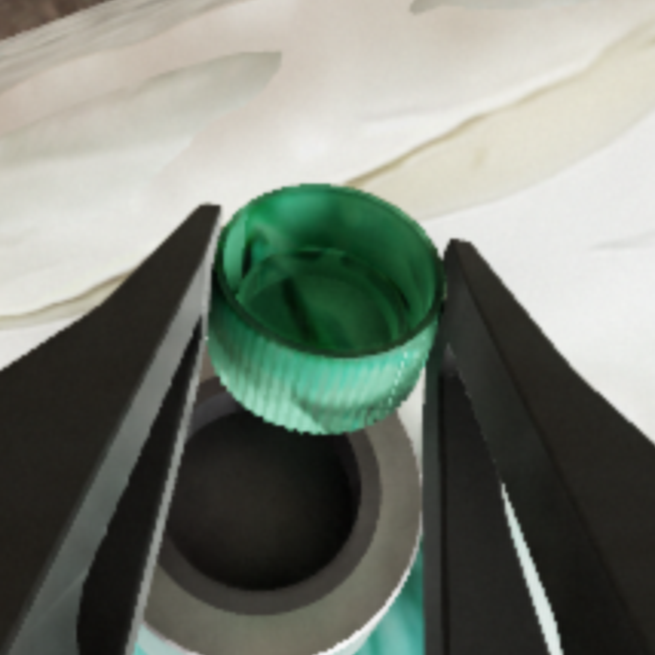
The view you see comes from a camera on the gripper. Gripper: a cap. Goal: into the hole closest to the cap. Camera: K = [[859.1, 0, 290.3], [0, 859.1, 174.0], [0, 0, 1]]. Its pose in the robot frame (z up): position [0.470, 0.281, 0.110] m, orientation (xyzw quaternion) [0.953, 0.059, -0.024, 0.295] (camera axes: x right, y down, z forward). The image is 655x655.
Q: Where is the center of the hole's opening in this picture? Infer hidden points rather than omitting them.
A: (259, 480)

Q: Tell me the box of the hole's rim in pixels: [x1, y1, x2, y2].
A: [157, 385, 360, 591]

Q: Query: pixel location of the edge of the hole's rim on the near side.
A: (239, 589)

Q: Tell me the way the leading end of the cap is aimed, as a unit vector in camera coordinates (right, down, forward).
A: [-0.11, 0.74, 0.67]

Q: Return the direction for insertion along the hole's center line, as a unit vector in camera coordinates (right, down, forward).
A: [-0.08, 0.63, 0.78]

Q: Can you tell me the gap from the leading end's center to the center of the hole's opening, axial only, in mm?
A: 28.3

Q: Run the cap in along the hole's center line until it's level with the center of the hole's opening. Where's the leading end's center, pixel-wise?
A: (298, 419)

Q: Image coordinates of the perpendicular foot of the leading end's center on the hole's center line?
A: (269, 408)

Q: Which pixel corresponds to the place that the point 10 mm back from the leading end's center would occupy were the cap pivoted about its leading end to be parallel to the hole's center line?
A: (322, 305)

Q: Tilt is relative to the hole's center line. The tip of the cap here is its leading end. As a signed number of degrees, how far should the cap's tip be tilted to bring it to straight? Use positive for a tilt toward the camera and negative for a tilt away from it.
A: -9°

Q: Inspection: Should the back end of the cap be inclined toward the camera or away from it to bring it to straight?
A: The back end should be inclined 9° toward the camera.

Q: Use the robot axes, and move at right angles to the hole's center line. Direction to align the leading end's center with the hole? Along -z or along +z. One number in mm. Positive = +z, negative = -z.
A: 10.7

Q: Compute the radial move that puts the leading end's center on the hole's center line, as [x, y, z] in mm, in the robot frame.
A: [-5.2, -3.1, 10.7]

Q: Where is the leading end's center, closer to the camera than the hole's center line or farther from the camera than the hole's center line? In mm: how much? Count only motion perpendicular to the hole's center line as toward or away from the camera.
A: 11.4 mm farther

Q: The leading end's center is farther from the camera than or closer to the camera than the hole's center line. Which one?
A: Farther
